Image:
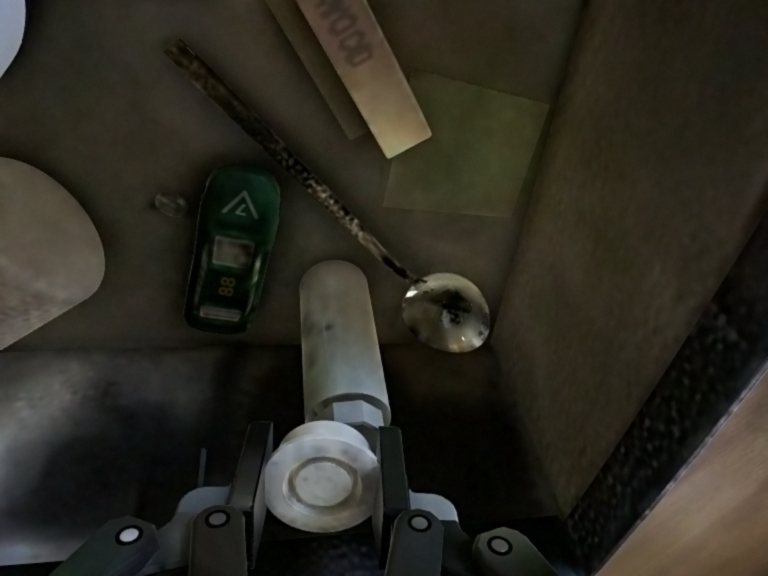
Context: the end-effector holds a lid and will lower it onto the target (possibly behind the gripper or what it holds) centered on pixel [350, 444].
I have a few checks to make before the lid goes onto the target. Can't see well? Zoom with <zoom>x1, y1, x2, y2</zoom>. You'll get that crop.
<zoom>240, 340, 430, 530</zoom>
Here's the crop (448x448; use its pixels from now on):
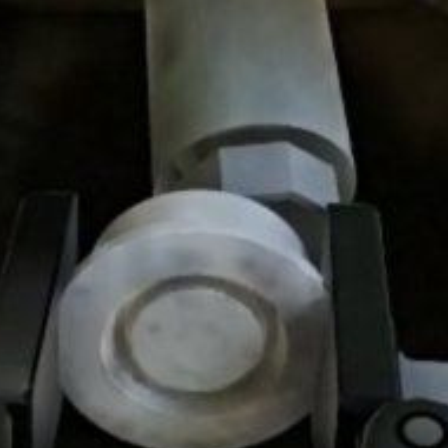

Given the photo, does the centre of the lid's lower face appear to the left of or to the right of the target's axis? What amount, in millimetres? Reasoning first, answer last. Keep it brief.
Leading end at (199, 278), target at (261, 247)
Gap along the axis ≈ 6.0 mm
Pushed straight on, it lands at (197, 240)
Its miss has a component of 63.5 px to the left
Scale that way ≈ 7.65 px/mm
Offset = 63.5 / 7.65 = 8.3 mm
Answer: 8.3 mm left

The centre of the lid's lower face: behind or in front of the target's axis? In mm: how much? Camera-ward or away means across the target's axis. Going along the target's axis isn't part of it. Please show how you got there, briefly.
Leading end at (199, 278), target at (261, 247)
Gap along the axis ≈ 6.0 mm
Pushed straight on, it lands at (197, 240)
Its miss has a component of 14.2 px toward the viewer
Scale that way ≈ 4.74 px/mm
Offset = 14.2 / 4.74 = 3.0 mm
Answer: 3.0 mm in front

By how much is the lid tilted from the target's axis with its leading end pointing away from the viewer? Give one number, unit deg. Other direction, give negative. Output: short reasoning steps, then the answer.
If it were straight, the lid would be seen about 54° from end-on
It's seen about 41° from end-on
Its rear end leans 54 - 41 = 13° toward the viewer, so its leading end points away from the viewer
Answer: 13

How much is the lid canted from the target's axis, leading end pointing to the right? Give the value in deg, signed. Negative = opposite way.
5

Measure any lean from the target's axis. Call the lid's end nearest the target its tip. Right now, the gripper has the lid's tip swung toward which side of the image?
Right
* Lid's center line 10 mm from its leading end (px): (196, 334)
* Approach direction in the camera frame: [-0.13, -0.62, 0.77]
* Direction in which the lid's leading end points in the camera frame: [-0.04, -0.43, 0.90]
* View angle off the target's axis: 53 deg
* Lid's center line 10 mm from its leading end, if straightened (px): (204, 347)
